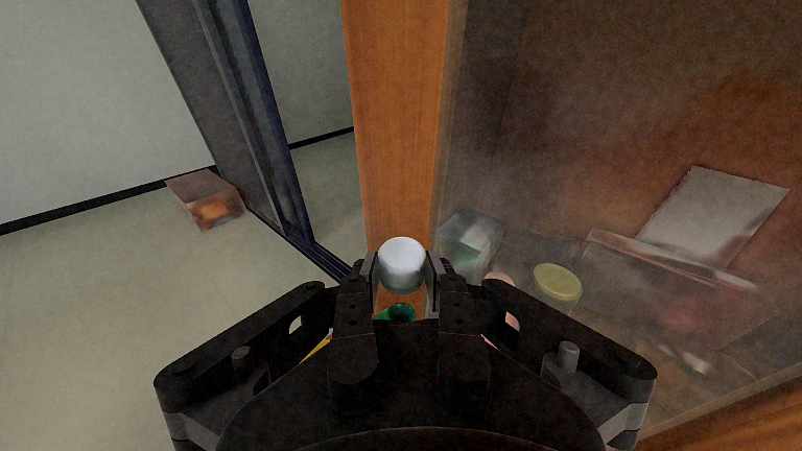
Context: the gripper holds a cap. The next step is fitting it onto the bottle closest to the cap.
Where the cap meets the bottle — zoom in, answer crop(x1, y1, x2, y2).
crop(350, 220, 470, 340)
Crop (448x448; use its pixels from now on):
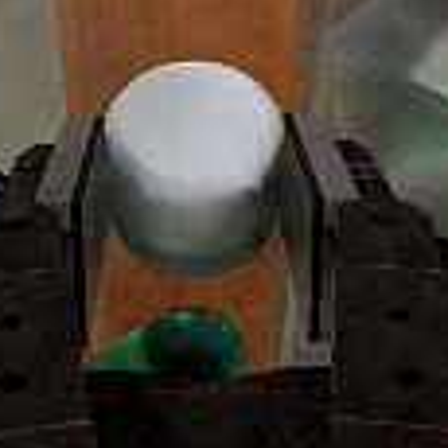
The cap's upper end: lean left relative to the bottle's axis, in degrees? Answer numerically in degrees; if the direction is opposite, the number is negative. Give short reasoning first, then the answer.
Bottom at (193, 203)
20 mm back along its center line: (194, 134)
If it were straight, that would be at (194, 125)
The difference has a component of 0.1 px left
At about 5.87 px/mm, that's 0.1 / 5.87 = 0.0 mm
Its upper end leans asin(0.0 / 20) = 0° that way
Final answer: 0
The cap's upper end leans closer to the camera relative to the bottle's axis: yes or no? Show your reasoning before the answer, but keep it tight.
If it were straight, the cap would be seen about 41° from end-on
It's seen about 35° from end-on
Its upper end leans 41 - 35 = 6° closer to the camera, so its bottom points farther from the camera
Final answer: Yes
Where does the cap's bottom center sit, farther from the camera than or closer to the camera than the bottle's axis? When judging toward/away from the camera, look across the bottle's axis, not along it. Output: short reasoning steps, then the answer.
Bottom at (193, 203), bottle at (190, 352)
Gap along the axis ≈ 35.9 mm
Pushed straight on, it lands at (192, 317)
Its miss has a component of 34.8 px farther from the camera
Scale that way ≈ 4.32 px/mm
Offset = 34.8 / 4.32 = 8.1 mm
Final answer: Farther
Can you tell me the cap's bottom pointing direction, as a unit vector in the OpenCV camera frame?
[0.00, 0.72, 0.69]
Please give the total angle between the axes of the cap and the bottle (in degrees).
6
